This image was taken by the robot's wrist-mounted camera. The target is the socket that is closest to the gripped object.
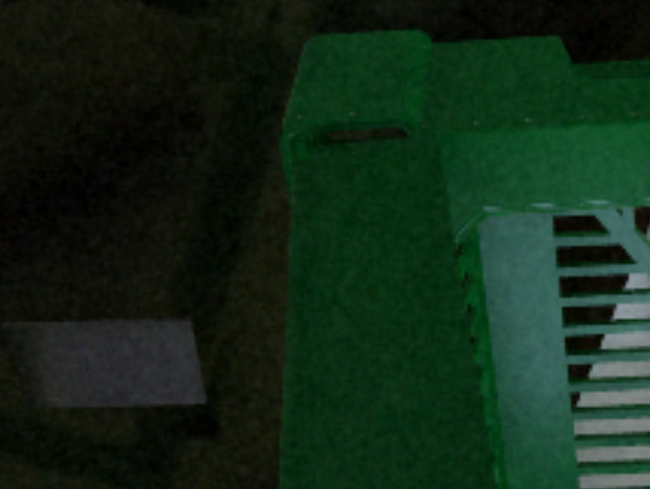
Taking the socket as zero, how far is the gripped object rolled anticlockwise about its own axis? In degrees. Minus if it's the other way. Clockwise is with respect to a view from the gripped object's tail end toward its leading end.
-2

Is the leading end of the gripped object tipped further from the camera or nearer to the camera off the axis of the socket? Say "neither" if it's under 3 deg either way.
further

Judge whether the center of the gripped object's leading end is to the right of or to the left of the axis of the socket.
right

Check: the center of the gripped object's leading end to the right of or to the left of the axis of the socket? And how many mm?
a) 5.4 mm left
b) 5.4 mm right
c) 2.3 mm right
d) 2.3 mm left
c

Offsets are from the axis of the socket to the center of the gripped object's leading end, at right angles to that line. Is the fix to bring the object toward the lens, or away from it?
Away from the lens, 1.1 mm.

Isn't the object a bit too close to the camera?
Yes

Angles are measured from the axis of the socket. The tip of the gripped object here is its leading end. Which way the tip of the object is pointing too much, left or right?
It points too much to the left.

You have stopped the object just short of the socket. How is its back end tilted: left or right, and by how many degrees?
Right, 4°

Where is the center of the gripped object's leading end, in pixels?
(369, 197)

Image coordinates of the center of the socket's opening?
(355, 181)

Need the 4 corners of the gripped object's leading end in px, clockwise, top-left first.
(306, 145), (423, 136), (431, 247), (315, 257)

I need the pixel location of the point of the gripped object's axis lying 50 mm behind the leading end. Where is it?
(377, 327)

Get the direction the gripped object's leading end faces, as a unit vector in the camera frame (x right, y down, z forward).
[-0.06, -0.25, 0.97]

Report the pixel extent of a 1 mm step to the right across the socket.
7.4

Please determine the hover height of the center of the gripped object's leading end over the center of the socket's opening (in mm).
4.9 mm

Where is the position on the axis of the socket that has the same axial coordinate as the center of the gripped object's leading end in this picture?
(351, 200)

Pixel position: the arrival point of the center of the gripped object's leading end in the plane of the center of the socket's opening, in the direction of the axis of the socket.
(372, 178)

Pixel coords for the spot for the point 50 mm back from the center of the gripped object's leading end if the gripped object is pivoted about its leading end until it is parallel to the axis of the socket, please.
(327, 425)
